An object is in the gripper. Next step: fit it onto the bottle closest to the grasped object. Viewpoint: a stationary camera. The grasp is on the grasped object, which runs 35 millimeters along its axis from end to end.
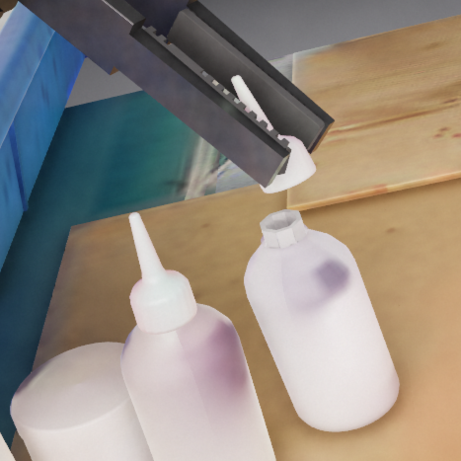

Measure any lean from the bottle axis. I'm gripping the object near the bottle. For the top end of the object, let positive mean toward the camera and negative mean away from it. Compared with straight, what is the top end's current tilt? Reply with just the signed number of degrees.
-8

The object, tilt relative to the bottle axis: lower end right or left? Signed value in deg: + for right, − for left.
+11

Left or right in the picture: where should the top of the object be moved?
Right

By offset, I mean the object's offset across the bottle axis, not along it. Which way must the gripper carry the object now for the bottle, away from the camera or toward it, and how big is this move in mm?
Toward the camera, 5 mm.

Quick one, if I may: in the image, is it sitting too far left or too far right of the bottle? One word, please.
right

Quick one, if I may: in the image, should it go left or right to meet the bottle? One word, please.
left
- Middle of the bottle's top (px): (280, 220)
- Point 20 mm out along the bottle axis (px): (263, 159)
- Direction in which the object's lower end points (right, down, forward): [0.43, 0.85, 0.31]
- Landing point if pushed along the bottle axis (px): (298, 207)
